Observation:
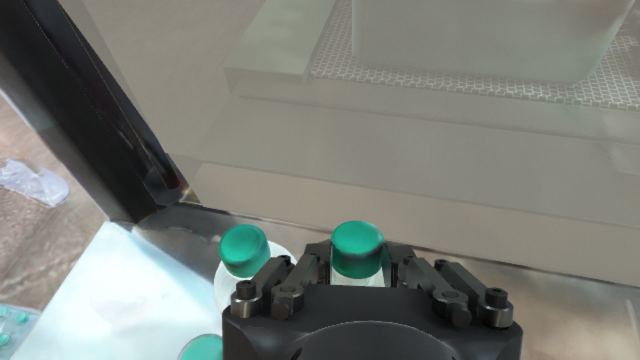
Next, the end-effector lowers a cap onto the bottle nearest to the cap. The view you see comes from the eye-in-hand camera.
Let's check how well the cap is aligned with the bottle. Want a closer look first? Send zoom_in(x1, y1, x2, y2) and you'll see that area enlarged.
zoom_in(320, 230, 420, 330)
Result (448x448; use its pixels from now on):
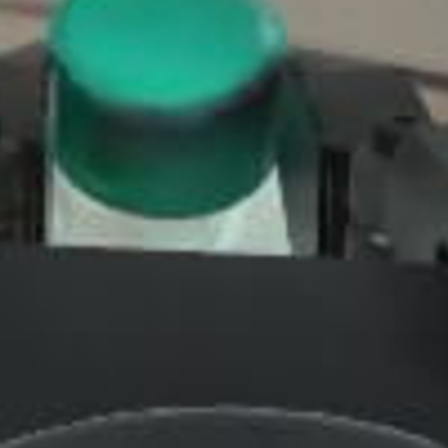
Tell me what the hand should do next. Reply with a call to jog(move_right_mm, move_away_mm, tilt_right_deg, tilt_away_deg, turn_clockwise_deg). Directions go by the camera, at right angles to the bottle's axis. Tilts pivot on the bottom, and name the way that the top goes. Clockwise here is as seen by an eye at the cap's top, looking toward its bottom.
jog(-3.7, 2.4, -1, -15, 0)
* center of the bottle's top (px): (133, 134)
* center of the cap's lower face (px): (162, 129)
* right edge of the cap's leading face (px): (281, 136)
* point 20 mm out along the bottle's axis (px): (134, 57)
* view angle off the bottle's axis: 28°
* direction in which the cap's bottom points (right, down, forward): [0.01, 0.81, 0.58]
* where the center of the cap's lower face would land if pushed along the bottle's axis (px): (161, 151)
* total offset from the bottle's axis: 4.5 mm
